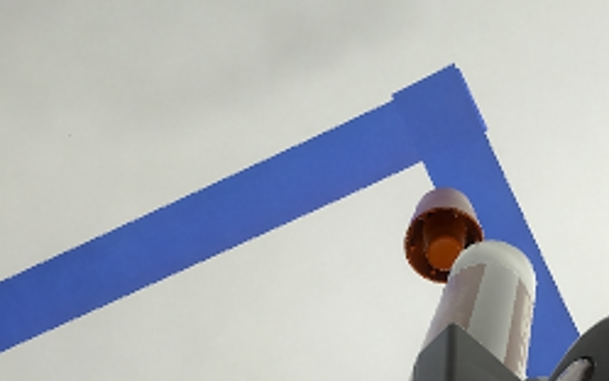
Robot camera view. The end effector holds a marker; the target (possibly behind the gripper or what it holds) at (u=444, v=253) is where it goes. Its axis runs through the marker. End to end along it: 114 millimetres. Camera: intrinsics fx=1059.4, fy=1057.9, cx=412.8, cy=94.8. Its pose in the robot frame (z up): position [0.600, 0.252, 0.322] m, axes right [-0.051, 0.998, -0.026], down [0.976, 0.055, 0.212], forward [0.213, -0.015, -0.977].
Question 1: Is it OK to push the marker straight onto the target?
No. Swing the marker's rear end 6.6° right and 5.7° farther from the camera, pivoting on its leading end. Move the marker 10.1 mm left and 2.7 mm farther from the camera. Then slide it straight on.
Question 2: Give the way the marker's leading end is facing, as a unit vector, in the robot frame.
[0.08, 0.13, -0.99]
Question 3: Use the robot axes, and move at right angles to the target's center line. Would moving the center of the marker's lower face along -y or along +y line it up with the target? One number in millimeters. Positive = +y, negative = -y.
-9.7
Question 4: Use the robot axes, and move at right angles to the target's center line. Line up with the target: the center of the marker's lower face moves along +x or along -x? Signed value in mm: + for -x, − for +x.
-3.9
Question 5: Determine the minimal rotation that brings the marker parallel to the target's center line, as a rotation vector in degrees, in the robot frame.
[-7, 5, 0]
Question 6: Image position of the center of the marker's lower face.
[492, 281]
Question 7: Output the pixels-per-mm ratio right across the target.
4.3
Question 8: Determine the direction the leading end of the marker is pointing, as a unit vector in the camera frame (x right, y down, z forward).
[0.15, -0.12, 0.98]
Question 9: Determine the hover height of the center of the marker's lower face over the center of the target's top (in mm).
24.9
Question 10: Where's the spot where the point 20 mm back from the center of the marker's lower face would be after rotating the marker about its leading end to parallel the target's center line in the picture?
[497, 322]
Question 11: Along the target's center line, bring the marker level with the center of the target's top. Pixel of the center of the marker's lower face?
[487, 240]
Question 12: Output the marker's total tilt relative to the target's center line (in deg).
8.7
